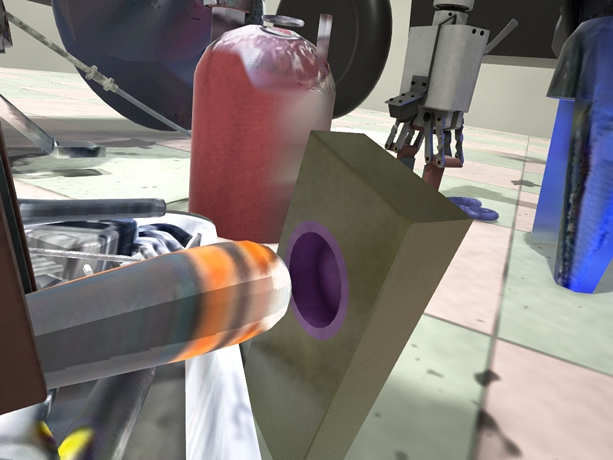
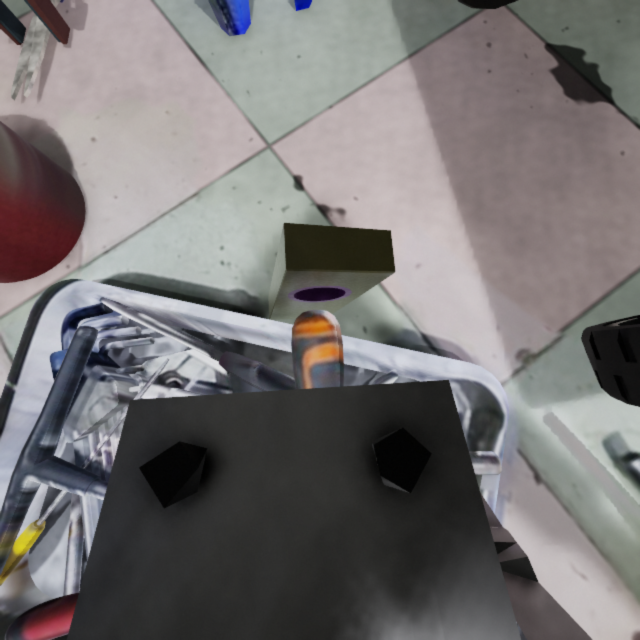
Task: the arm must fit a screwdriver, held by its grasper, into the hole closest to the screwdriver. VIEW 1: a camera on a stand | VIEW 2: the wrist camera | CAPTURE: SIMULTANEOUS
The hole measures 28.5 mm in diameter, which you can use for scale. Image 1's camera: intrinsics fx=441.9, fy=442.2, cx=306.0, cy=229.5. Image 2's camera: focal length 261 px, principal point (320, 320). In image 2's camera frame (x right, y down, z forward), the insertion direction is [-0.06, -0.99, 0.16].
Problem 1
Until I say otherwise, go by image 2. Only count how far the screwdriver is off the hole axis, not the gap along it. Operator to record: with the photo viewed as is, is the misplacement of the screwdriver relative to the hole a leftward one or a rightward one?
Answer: Leftward
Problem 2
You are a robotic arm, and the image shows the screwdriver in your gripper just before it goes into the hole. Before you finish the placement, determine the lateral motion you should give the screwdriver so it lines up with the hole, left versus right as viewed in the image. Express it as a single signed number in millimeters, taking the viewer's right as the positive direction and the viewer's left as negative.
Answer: +3 mm
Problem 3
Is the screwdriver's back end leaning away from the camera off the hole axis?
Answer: Yes
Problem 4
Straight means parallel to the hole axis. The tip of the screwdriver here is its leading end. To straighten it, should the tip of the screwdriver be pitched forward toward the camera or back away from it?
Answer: The tip should be pitched back away from the camera.
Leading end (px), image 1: (283, 278)
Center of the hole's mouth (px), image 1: (312, 279)
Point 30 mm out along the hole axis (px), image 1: (216, 293)
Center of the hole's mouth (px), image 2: (319, 295)
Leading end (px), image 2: (314, 310)
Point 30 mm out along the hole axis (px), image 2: (323, 349)
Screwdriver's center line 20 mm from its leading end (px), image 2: (317, 346)
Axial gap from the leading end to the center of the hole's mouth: 8 mm
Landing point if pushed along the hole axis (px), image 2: (314, 295)
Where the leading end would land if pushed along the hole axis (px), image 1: (307, 275)
